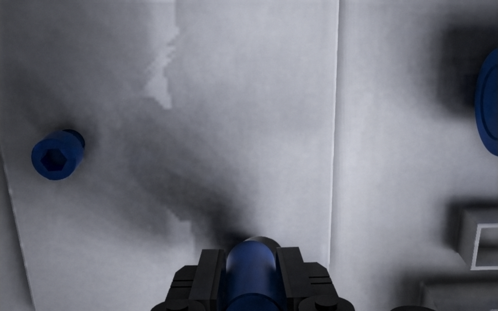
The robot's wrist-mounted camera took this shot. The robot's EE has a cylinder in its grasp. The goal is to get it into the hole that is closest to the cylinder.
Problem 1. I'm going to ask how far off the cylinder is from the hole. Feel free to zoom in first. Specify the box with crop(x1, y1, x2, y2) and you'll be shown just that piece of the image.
crop(200, 191, 320, 311)
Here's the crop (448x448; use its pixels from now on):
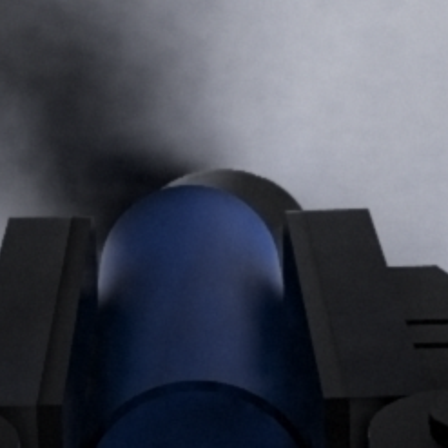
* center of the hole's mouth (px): [221, 250]
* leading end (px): [189, 270]
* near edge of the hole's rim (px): [219, 170]
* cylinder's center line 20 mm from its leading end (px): [192, 347]
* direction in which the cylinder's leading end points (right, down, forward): [-0.01, -0.10, 0.99]
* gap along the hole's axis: 3.0 mm
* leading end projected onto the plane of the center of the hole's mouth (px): [189, 252]
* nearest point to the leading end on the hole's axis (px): [222, 268]
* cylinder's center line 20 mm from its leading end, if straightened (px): [191, 408]
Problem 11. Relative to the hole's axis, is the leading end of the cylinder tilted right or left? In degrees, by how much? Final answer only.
1 deg left
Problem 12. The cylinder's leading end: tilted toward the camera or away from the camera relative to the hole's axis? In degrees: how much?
15 deg away
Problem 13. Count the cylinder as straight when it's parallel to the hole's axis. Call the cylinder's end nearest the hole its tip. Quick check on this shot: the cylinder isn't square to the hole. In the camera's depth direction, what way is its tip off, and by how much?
Away from the camera, 15°
